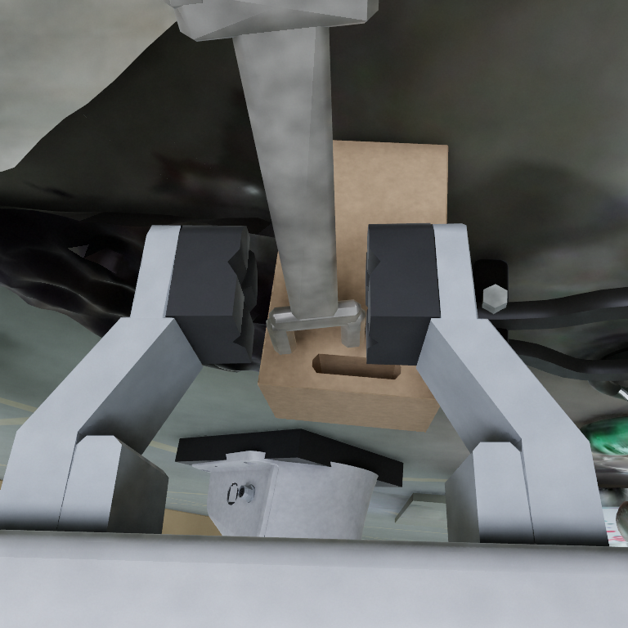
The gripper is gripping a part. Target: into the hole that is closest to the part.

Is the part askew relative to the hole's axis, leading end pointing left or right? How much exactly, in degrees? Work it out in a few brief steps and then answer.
Leading end at (319, 345)
50 mm back along its center line: (303, 219)
If it were straight, that would be at (299, 222)
The difference has a component of 4.4 px right
At about 6.97 px/mm, that's 4.4 / 6.97 = 0.6 mm
Its rear end leans asin(0.6 / 50) = 1° that way, so its leading end points left
Answer: 1° left
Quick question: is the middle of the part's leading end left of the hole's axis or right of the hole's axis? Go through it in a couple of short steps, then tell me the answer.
Leading end at (319, 345), hole at (356, 366)
Gap along the axis ≈ 11.3 mm
Pushed straight in, it lands at (321, 361)
Its miss has a component of 34.0 px left
Scale that way ≈ 4.14 px/mm
Offset = 34.0 / 4.14 = 8.2 mm
Answer: left
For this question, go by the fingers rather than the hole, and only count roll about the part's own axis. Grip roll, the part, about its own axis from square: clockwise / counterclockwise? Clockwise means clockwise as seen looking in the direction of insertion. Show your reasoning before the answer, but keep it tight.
Across its leading end, its midline runs from (274, 349) to (363, 340)
Square in the fingers, that would run from (274, 344) to (363, 345)
So it's rolled about 7° counterclockwise
Answer: counterclockwise
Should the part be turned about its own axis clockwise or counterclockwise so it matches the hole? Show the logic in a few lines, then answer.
Across its leading end, its midline runs from (274, 349) to (363, 340)
Matched to the hole, that would run from (275, 341) to (363, 348)
So it's rolled about 11° counterclockwise
Answer: clockwise
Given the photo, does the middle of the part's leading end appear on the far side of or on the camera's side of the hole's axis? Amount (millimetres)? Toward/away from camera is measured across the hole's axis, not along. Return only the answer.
1.9 mm to the far side
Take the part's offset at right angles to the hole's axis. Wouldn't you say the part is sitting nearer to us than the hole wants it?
No
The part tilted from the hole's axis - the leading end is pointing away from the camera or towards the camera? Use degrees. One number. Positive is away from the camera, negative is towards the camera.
-1
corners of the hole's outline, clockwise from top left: (313, 353), (401, 360), (400, 380), (311, 372)
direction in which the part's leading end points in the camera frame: [0.05, 0.41, 0.91]
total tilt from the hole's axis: 1°
